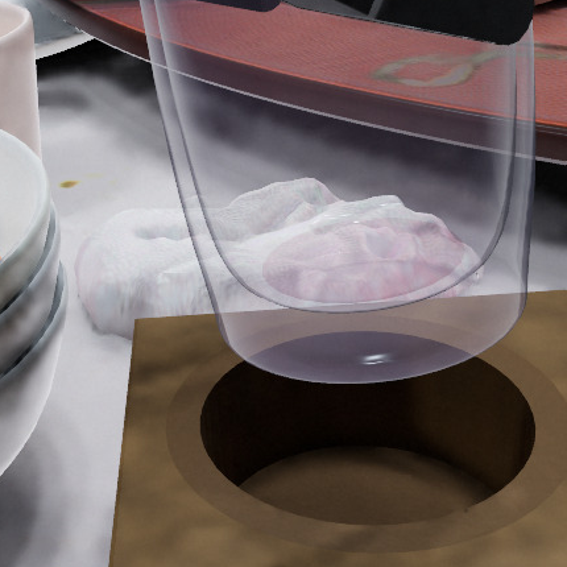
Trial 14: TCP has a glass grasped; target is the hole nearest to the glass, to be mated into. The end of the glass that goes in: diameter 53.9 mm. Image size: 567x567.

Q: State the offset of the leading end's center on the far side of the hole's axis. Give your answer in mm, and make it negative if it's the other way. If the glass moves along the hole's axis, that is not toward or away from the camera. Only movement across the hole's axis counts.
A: 2
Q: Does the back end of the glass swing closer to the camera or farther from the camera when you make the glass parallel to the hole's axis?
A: closer
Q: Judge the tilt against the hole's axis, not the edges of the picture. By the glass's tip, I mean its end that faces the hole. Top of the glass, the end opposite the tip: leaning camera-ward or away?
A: Away
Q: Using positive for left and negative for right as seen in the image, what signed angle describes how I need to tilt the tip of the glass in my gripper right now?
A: 5°
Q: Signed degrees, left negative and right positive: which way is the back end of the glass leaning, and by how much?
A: -5°
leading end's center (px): [367, 309]
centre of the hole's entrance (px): [361, 416]
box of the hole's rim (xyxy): [199, 331, 535, 524]
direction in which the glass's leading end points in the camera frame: [0.22, 0.89, 0.39]
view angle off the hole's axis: 54°
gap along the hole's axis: 20 mm
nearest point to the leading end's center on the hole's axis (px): [358, 316]
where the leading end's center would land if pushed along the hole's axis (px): [369, 408]
